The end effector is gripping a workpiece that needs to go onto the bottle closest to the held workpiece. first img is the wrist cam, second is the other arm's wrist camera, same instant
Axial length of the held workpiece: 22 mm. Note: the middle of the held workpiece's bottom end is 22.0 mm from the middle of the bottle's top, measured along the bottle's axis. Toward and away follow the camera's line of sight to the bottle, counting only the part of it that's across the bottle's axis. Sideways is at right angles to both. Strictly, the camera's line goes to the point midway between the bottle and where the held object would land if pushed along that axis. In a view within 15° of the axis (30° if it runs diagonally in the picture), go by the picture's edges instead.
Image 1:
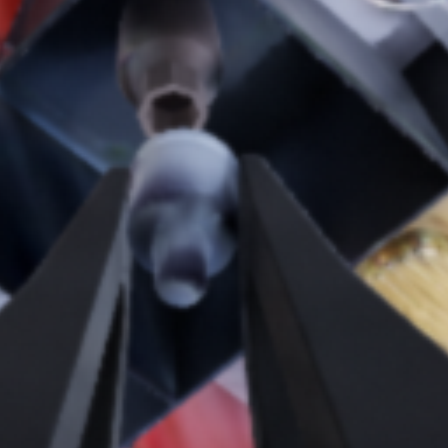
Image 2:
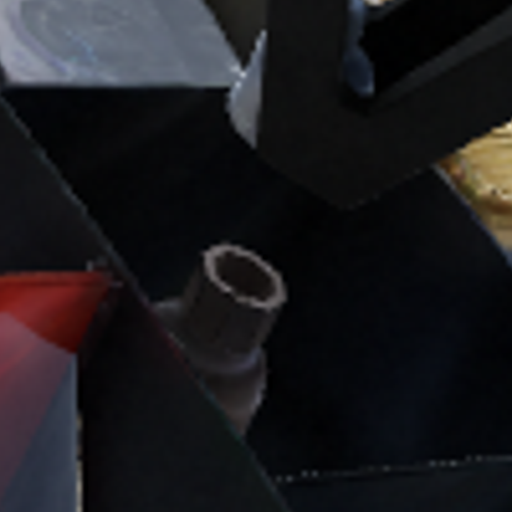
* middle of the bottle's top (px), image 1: (172, 115)
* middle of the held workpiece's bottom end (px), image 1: (186, 176)
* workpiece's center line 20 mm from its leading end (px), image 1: (182, 279)
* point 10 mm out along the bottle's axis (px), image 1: (173, 149)
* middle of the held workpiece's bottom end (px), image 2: (285, 128)
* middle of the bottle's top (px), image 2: (244, 276)
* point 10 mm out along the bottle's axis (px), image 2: (273, 219)
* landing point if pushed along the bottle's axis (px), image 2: (222, 256)
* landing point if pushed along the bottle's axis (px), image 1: (181, 96)
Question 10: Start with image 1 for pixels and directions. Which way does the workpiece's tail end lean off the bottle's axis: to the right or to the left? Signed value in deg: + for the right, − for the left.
-4
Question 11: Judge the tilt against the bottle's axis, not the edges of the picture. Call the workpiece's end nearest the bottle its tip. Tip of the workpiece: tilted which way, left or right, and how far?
4° to the right
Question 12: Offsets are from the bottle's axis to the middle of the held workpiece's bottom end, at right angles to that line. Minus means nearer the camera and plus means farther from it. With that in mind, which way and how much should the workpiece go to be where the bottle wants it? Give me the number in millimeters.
+3.8 mm
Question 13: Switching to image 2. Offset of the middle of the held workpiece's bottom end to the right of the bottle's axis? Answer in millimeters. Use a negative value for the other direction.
-4.0
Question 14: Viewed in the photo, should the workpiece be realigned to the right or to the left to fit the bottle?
Right
